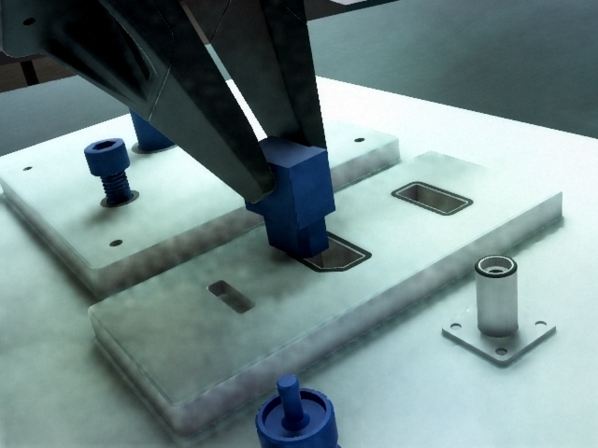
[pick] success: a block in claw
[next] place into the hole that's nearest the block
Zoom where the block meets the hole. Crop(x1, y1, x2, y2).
crop(170, 80, 390, 300)
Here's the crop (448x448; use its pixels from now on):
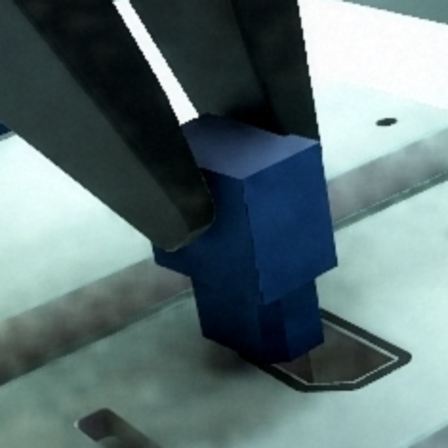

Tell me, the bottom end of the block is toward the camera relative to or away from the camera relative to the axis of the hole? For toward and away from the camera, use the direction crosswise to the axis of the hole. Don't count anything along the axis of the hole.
Away

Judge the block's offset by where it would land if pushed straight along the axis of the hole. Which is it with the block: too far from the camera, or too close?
Too far from the camera, 5.3 mm.

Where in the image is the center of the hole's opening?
(314, 349)

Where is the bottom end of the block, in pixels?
(257, 336)

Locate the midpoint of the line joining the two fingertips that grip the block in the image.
(251, 210)

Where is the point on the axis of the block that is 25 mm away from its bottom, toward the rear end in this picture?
(224, 153)

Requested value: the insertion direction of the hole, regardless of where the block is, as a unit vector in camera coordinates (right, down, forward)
[0.16, 0.88, 0.45]

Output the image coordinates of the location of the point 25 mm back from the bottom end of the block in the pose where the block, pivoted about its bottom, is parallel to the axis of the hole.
(224, 154)

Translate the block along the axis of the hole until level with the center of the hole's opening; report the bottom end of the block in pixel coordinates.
(257, 338)
